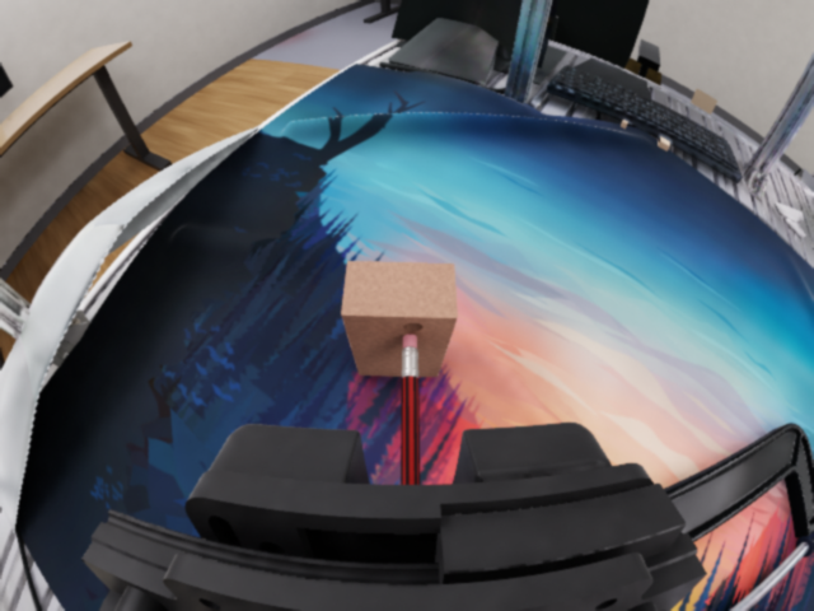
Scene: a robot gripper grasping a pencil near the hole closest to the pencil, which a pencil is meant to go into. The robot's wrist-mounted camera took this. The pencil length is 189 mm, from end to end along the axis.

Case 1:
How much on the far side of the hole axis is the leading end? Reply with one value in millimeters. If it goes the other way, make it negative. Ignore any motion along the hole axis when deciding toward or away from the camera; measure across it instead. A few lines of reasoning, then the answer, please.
Leading end at (410, 336), hole at (413, 327)
Gap along the axis ≈ 1.0 mm
Pushed straight in, it lands at (410, 334)
Its miss has a component of 7.4 px further from the camera
Scale that way ≈ 0.86 px/mm
Offset = 7.4 / 0.86 = 8.6 mm
=> 8.6

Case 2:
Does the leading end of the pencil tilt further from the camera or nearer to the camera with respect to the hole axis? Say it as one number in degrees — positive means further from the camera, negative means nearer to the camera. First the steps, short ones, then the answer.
If it were straight, the pencil would be seen about 66° from end-on
It's seen about 66° from end-on
Its tail end leans 66 - 66 = 0°
=> 0

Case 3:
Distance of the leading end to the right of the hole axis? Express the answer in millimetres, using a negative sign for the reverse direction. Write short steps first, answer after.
Leading end at (410, 336), hole at (413, 327)
Gap along the axis ≈ 1.0 mm
Pushed straight in, it lands at (410, 334)
Its miss has a component of 3.1 px to the left
Scale that way ≈ 2.03 px/mm
Offset = 3.1 / 2.03 = 1.5 mm
=> -1.5

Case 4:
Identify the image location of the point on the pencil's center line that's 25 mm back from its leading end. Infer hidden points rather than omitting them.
(410, 384)

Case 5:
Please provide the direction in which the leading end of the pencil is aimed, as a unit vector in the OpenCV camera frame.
[0.00, -0.88, 0.48]

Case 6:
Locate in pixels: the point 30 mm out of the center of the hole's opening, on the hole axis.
(412, 387)

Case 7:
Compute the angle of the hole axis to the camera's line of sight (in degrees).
64
